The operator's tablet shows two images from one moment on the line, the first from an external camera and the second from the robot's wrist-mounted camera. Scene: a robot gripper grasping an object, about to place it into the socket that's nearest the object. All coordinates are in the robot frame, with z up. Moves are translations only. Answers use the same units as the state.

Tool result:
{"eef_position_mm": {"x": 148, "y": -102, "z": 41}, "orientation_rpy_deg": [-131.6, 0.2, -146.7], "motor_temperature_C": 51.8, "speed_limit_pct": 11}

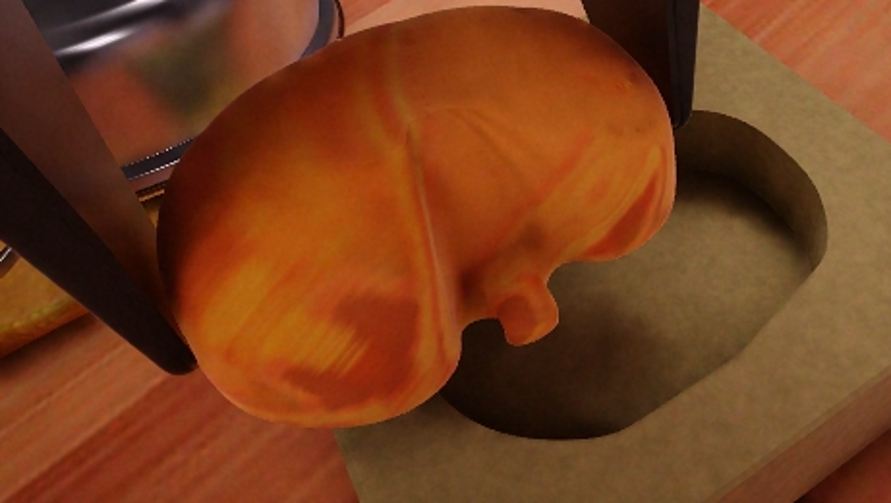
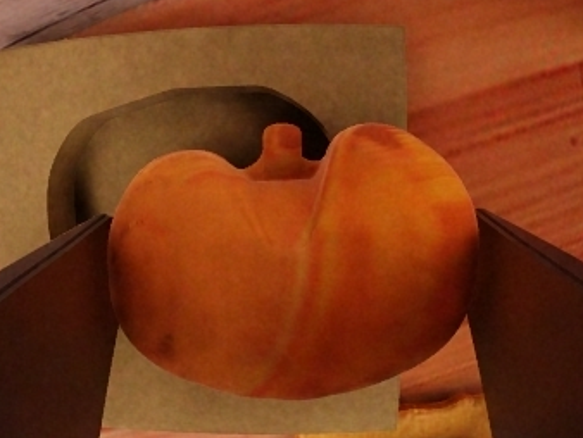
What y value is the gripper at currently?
-102
